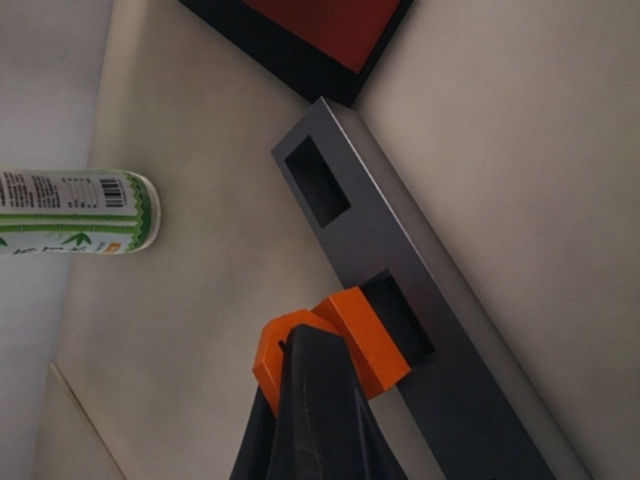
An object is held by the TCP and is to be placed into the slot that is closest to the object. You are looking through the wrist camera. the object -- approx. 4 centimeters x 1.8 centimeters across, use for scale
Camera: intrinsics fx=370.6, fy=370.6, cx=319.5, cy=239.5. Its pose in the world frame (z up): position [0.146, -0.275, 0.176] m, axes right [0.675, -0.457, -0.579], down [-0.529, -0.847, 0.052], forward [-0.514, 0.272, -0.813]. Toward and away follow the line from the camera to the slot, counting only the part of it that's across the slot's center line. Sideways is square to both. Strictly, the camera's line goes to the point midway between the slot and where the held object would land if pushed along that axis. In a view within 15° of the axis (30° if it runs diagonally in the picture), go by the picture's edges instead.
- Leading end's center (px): (369, 335)
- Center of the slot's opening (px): (394, 322)
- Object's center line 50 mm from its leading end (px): (289, 379)
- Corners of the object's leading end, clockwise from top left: (332, 306), (358, 285), (411, 370), (380, 386)
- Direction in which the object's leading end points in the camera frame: [0.62, -0.08, 0.78]
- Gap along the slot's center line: 2.2 mm
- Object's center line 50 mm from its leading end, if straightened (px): (295, 376)
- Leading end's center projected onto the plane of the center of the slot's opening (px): (371, 334)
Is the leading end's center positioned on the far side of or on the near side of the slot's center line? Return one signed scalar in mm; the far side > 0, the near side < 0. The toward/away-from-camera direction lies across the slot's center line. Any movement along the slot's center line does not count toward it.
13.0
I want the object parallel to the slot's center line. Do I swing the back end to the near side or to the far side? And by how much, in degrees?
Near side, 3.5°
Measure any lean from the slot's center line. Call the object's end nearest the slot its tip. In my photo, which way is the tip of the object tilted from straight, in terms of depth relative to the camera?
Toward the camera
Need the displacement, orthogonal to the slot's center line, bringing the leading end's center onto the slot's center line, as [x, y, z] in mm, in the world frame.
[13.0, 0.0, 0.0]
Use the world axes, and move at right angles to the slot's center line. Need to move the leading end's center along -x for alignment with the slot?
No
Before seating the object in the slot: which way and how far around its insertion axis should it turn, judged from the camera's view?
clockwise 4.4°
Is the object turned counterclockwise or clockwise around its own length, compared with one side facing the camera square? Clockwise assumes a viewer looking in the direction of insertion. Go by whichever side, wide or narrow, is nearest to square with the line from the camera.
Counterclockwise
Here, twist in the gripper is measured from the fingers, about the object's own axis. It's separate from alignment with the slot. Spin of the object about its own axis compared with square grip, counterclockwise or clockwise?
Counterclockwise
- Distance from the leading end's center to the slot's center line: 13.0 mm
